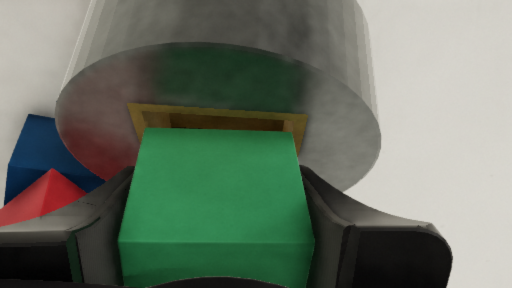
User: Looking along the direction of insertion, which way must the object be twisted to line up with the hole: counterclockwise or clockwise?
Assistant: counterclockwise
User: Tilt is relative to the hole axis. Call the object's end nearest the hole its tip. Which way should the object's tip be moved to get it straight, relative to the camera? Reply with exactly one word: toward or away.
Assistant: toward
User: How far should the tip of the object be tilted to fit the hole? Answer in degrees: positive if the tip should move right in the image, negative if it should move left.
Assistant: +3°
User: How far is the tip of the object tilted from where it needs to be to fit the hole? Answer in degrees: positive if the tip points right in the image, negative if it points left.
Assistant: -3°
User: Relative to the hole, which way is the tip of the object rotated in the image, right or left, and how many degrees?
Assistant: Left, 3 degrees
